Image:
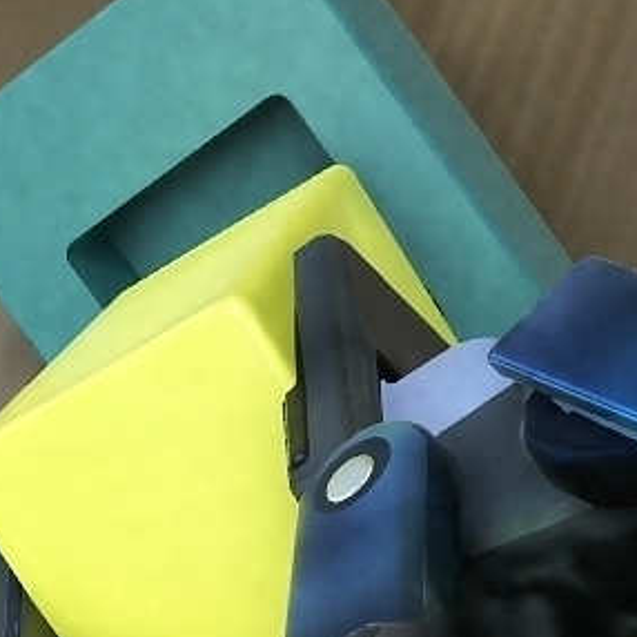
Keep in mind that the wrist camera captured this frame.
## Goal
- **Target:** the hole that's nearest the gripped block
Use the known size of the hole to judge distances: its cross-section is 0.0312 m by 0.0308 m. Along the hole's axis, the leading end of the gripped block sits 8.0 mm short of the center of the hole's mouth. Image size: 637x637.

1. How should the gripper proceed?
Turn the gripped block 5 deg counterclockwise, as seen from its rear end. Shift the gripped block 7 mm left and 4 mm up in the image. Then guide it straight in.
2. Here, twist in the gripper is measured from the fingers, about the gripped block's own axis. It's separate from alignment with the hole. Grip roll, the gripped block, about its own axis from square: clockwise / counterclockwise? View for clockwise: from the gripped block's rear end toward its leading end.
clockwise
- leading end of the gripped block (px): (301, 348)
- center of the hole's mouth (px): (252, 287)
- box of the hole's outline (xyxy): [59, 87, 452, 476]
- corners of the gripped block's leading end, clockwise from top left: (113, 297), (345, 157), (495, 400), (260, 528)
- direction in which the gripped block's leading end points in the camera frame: [0.22, -0.27, 0.94]
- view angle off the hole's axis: 17 deg
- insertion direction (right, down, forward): [0.23, -0.26, 0.94]
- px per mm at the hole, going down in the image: 9.0
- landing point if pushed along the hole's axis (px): (314, 330)
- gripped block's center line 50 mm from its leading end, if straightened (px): (201, 491)
